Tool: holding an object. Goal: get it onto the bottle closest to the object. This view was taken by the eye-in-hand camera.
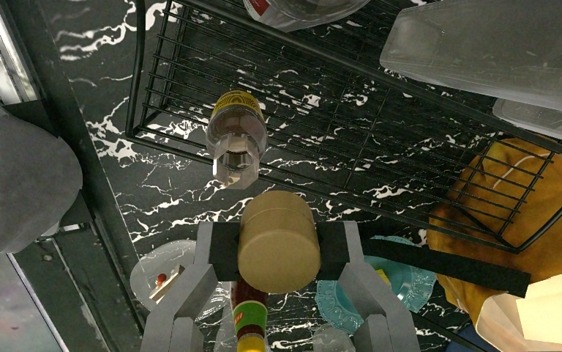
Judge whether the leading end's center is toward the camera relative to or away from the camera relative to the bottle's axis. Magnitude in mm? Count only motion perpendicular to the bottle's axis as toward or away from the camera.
Away, 11.0 mm
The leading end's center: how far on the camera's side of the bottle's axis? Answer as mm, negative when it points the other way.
-11.0
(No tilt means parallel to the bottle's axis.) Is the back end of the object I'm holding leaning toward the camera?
No.
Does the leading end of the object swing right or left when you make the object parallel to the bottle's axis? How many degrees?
Left, 4.4°
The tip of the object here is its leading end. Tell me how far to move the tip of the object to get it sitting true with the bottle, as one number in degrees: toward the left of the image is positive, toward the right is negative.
4.4°
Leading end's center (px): (277, 220)
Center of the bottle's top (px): (236, 168)
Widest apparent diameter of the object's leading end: 71 px
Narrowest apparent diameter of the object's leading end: 59 px
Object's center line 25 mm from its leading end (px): (279, 262)
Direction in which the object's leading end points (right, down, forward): [-0.04, -0.46, 0.89]
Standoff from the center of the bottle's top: 36.5 mm
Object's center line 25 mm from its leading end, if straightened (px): (284, 256)
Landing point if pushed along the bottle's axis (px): (269, 185)
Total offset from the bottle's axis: 19.4 mm
